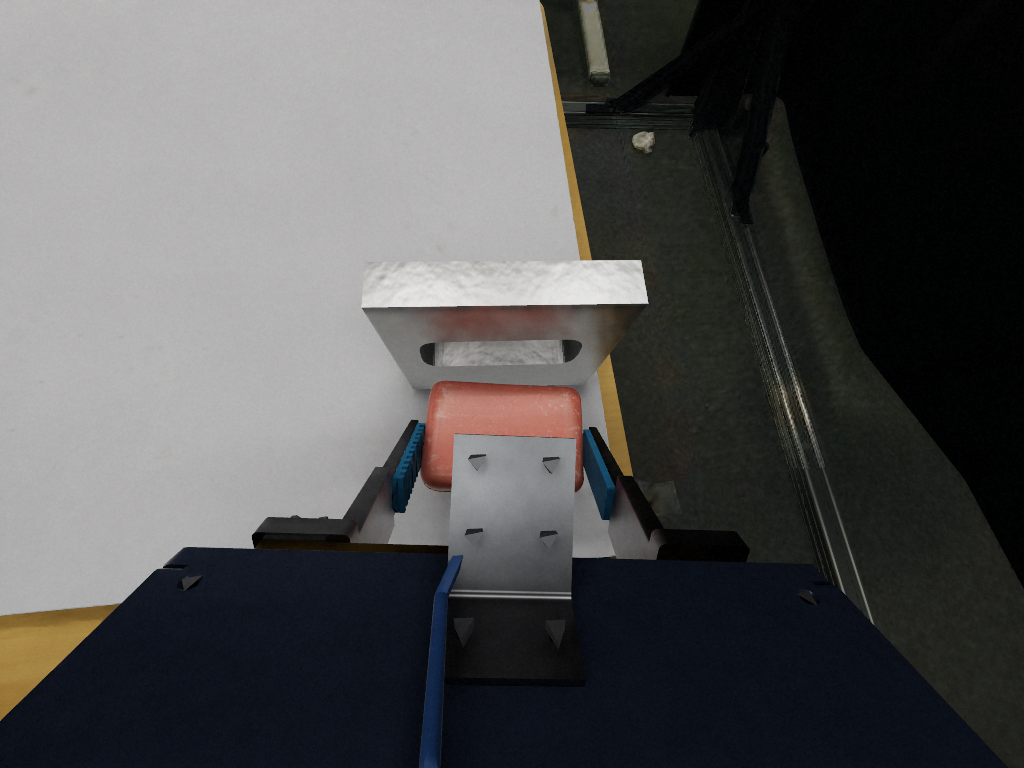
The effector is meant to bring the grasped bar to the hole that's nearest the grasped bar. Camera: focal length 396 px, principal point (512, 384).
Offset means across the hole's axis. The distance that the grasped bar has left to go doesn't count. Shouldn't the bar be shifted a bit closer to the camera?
Yes
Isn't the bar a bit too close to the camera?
No
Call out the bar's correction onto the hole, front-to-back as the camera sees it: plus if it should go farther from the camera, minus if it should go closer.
-12.3 mm
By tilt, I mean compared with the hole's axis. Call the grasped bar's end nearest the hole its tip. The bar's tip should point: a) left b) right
a
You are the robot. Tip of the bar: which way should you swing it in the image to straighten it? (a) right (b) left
b
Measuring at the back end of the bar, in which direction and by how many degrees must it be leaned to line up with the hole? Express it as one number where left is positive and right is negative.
-5°
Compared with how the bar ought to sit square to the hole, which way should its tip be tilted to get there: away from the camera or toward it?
Toward it
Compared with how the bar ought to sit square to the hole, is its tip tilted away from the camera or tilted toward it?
Away from the camera
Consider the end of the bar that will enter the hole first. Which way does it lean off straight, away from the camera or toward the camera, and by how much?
Away from the camera, 5°
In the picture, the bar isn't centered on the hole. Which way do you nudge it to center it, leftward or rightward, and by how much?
Leftward, 1.5 mm
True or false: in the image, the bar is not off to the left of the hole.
True
